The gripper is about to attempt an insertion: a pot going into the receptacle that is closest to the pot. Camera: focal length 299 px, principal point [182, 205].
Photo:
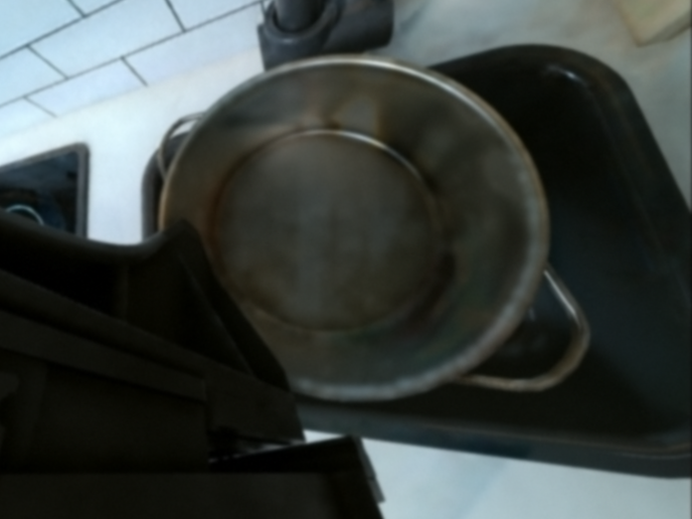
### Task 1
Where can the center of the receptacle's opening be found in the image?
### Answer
[336, 244]

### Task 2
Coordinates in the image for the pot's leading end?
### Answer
[311, 228]

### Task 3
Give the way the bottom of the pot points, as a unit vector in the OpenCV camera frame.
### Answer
[0.41, 0.19, 0.89]

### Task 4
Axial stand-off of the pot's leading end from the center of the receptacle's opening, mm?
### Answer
Can't tell exactly when looking along the axis: probably 7 to 26 mm. A look from the side would settle it.

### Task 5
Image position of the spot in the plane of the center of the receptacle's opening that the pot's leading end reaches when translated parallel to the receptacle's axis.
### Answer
[312, 232]

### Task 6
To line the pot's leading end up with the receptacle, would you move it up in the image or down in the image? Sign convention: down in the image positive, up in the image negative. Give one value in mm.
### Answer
7.3

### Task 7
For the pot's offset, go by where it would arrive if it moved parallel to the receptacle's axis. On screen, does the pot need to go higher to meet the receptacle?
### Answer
No
